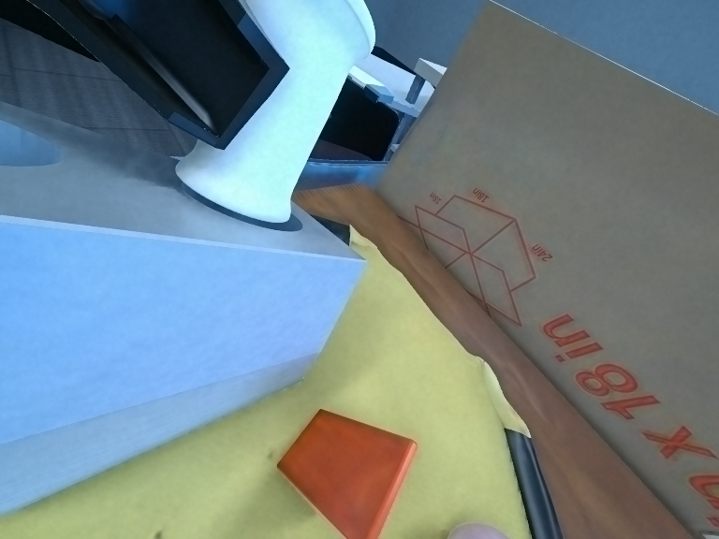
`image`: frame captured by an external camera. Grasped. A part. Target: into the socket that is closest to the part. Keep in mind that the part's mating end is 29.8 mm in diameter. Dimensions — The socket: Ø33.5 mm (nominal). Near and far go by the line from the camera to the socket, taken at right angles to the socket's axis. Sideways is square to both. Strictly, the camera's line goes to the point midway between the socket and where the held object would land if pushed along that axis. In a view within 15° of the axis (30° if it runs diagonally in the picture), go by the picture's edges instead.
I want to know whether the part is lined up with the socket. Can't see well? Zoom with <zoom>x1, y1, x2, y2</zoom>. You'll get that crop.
<zoom>90, 0, 430, 340</zoom>
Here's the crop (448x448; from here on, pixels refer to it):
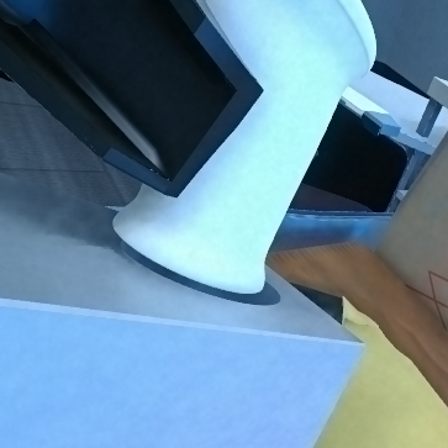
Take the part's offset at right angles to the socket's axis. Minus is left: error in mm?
-3.3 mm
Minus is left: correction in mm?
3.3 mm
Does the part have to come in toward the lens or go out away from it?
out
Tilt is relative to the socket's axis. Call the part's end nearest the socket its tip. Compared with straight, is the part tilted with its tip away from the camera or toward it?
It's tilted with its tip away from the camera.
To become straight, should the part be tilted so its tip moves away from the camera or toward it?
It should be tilted so its tip moves toward the camera.
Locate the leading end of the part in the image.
(197, 256)
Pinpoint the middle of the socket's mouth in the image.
(210, 270)
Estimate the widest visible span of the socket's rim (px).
170
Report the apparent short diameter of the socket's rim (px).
39
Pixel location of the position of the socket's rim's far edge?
(213, 255)
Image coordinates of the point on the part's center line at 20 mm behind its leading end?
(232, 165)
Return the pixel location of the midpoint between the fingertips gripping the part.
(252, 182)
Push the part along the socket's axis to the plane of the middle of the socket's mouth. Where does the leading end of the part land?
(194, 266)
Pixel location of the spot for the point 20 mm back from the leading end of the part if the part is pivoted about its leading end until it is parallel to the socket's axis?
(225, 161)
